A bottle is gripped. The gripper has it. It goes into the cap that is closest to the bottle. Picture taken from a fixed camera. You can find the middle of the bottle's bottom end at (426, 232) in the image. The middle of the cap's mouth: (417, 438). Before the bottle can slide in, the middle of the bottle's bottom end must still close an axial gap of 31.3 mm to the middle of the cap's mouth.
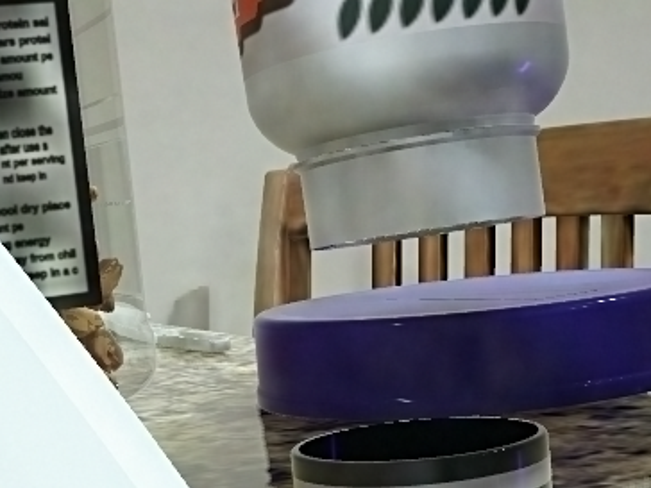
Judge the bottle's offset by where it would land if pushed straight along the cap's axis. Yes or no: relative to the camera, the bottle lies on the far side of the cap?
Yes
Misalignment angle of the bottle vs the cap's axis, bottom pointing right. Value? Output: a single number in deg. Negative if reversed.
3
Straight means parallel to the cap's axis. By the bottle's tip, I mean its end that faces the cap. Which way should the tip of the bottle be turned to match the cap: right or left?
Left
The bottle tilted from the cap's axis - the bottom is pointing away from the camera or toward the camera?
Toward
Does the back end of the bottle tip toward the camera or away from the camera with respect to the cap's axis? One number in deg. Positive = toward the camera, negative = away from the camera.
-4
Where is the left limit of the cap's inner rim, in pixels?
(298, 448)
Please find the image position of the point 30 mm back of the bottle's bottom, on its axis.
(400, 41)
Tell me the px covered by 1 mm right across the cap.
6.5
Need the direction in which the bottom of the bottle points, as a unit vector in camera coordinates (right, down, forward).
[0.15, 0.99, 0.07]
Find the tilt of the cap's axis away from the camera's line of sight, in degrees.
81 deg
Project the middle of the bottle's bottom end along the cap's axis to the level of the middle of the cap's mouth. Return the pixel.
(443, 428)
